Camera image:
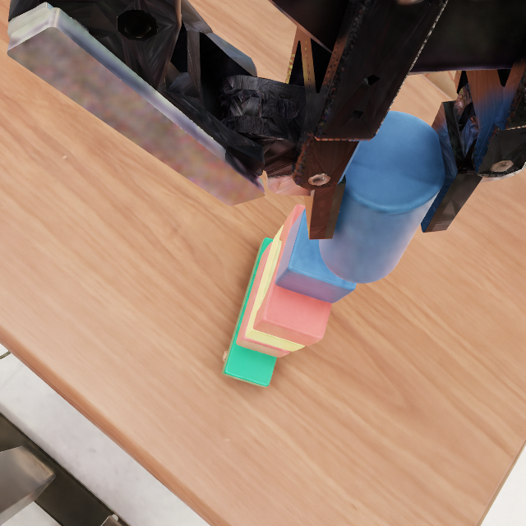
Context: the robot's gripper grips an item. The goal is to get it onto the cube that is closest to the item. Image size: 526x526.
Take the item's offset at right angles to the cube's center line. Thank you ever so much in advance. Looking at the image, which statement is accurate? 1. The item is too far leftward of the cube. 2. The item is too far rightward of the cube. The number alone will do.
2
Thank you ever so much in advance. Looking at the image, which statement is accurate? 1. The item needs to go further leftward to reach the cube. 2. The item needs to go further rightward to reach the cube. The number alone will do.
1
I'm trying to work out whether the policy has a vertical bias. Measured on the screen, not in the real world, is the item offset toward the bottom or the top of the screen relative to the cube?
Bottom
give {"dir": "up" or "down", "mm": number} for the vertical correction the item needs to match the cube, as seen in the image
{"dir": "up", "mm": 7.0}
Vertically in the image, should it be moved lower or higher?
Higher
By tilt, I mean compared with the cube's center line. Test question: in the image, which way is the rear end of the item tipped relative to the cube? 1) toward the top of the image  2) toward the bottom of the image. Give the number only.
1
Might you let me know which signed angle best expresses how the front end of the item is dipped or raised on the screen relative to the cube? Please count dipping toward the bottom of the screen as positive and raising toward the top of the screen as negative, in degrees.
+4°
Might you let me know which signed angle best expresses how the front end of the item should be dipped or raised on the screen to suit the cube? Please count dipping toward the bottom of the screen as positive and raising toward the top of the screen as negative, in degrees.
-4°
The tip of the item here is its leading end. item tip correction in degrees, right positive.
-12
